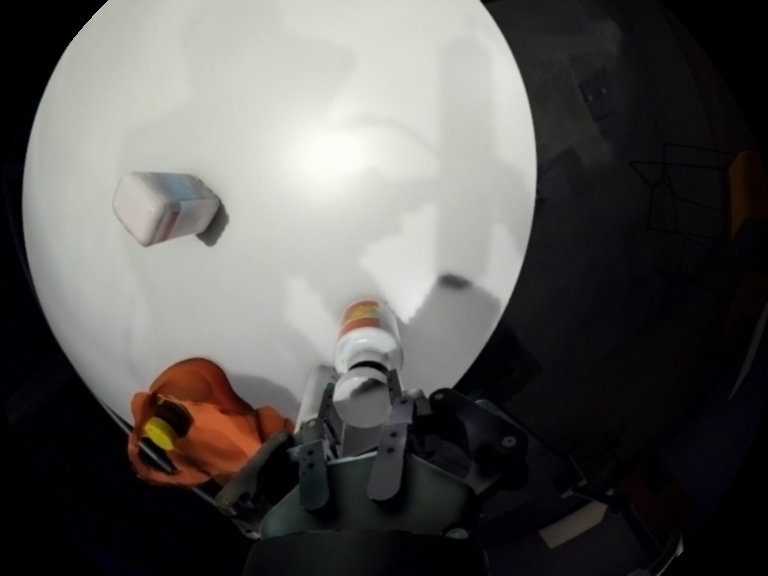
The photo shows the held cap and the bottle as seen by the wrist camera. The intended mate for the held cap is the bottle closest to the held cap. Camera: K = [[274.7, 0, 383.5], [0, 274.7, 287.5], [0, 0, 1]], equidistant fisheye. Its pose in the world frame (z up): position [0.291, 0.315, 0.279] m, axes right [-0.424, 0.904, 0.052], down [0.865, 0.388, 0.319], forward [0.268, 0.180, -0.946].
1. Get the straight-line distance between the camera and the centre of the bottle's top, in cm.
20.0 cm

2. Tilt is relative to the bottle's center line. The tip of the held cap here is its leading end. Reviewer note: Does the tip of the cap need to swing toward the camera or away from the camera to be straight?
The tip needs to swing 9° toward the camera.

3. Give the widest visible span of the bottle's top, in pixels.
44 px

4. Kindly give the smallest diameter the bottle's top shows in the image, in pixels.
35 px

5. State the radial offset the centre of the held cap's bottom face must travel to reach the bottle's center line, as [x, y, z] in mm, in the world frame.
[-0.9, 2.9, 0.0]

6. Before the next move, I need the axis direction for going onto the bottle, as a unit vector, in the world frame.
[0.00, 0.00, -1.00]

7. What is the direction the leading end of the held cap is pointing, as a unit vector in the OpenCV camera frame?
[-0.06, -0.18, 0.98]

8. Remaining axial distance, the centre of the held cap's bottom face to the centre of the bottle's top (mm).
13.8 mm

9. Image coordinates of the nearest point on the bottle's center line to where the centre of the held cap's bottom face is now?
[368, 391]

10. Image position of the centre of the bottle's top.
[368, 378]

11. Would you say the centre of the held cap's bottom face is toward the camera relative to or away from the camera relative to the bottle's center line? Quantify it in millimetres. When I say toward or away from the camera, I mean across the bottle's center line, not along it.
Toward, 0.3 mm

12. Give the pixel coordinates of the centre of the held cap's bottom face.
[364, 390]

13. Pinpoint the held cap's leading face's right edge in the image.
[391, 390]

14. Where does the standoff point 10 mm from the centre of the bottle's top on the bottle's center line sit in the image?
[368, 387]

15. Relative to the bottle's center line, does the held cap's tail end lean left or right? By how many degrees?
0°

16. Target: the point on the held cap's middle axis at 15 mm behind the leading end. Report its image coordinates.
[364, 402]

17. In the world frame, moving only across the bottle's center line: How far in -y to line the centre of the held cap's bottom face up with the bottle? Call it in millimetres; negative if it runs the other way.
-2.9

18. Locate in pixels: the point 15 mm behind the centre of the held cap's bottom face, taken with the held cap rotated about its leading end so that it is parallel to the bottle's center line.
[363, 405]

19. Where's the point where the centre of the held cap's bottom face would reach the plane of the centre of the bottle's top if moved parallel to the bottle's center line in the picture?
[364, 378]

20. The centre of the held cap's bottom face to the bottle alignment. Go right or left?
Right

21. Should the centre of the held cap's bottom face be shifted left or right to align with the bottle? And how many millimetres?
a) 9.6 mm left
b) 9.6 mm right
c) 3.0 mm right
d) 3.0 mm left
c
